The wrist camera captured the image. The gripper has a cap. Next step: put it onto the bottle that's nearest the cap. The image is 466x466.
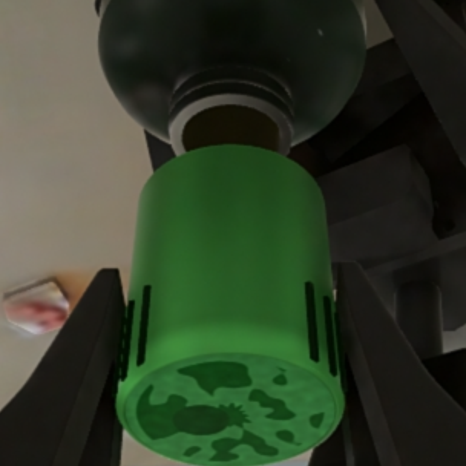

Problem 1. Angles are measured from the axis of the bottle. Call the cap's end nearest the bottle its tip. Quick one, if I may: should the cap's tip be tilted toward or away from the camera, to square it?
Toward
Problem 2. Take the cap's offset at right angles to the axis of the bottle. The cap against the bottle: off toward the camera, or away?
away
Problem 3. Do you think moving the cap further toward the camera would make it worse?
No
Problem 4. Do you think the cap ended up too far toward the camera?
No
